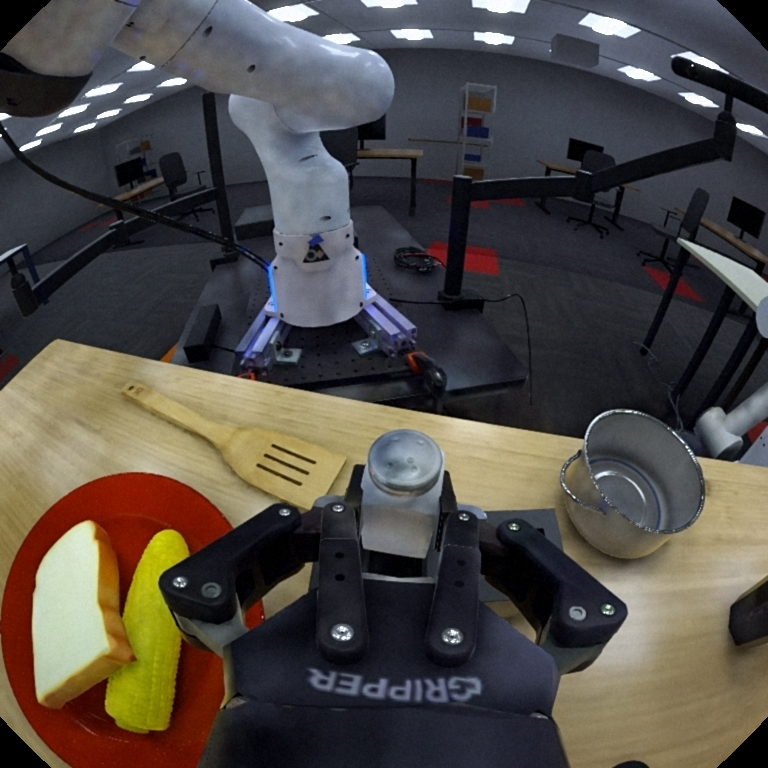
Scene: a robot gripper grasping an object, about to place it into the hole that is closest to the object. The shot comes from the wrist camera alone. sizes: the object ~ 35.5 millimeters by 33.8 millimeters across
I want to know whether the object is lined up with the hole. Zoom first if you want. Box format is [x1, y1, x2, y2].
[310, 440, 540, 670]
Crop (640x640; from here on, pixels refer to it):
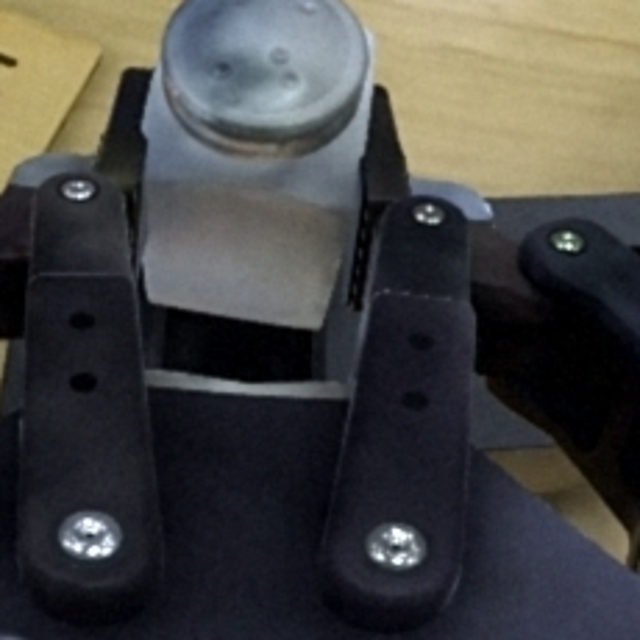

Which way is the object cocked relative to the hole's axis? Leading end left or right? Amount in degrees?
0.2° left

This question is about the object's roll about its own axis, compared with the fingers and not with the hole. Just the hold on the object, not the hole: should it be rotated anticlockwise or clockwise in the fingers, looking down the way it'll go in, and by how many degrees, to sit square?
Anticlockwise, 6.5°

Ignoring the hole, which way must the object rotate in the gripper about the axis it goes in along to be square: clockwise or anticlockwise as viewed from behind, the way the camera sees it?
anticlockwise

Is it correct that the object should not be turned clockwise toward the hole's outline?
Yes

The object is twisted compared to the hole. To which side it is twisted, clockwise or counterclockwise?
Clockwise

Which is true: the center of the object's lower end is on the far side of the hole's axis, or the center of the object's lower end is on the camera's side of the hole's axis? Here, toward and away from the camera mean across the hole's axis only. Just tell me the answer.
far side

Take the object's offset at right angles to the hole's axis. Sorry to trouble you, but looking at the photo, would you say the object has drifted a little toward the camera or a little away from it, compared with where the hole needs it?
away
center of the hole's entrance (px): (239,328)
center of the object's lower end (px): (248,239)
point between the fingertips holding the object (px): (250,126)
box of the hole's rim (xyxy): [144, 244, 326, 415]
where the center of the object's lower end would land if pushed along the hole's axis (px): (247,255)
